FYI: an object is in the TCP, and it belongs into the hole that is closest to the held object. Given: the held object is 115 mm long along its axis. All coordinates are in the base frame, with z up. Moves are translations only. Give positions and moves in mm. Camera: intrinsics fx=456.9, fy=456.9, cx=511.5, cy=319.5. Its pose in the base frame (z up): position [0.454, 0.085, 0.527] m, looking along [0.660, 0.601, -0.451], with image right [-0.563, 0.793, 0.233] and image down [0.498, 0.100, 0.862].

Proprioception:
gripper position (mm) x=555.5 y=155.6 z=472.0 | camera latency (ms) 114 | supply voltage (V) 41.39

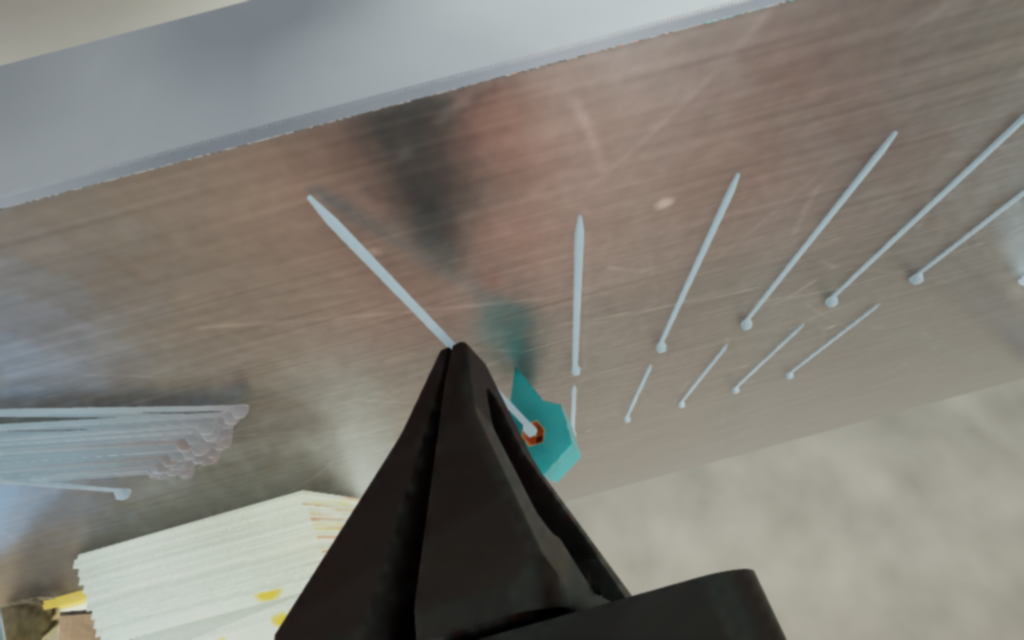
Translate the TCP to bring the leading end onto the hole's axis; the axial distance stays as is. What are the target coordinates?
x=556.9 y=154.4 z=469.2

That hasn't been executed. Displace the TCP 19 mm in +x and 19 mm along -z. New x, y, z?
x=574.5 y=155.6 z=453.0
